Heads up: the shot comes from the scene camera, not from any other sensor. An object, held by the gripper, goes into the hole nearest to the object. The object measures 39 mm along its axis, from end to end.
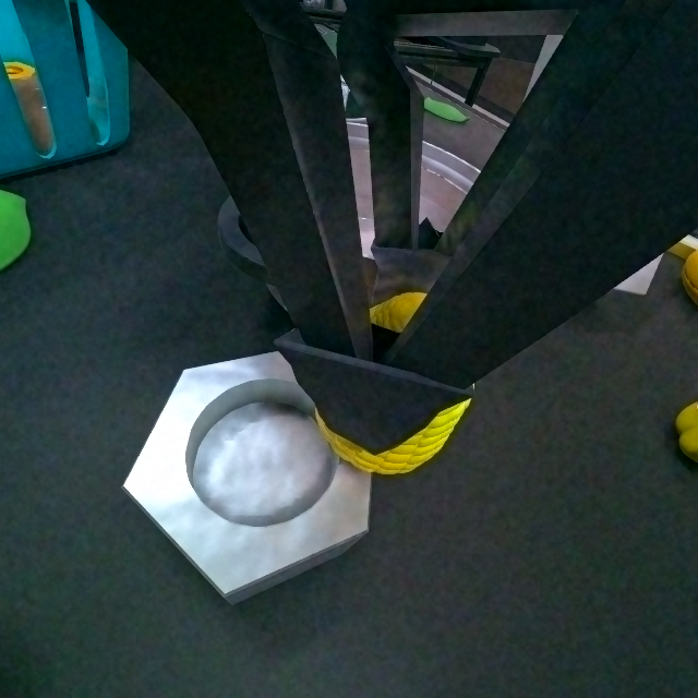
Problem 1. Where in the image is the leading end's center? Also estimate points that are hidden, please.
(379, 409)
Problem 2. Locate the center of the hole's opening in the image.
(267, 442)
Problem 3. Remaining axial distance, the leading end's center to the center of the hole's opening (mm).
4 mm
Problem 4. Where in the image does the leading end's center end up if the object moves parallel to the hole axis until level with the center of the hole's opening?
(375, 416)
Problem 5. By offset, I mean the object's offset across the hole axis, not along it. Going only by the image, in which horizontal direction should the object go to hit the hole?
Leftward
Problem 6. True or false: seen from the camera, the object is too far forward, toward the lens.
False
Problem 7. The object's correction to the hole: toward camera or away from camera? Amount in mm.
Toward camera, 18 mm.
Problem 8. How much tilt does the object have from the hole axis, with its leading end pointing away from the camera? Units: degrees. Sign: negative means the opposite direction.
0
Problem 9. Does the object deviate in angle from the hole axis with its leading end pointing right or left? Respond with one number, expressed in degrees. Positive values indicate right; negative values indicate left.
0
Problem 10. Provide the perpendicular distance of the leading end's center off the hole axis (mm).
31 mm
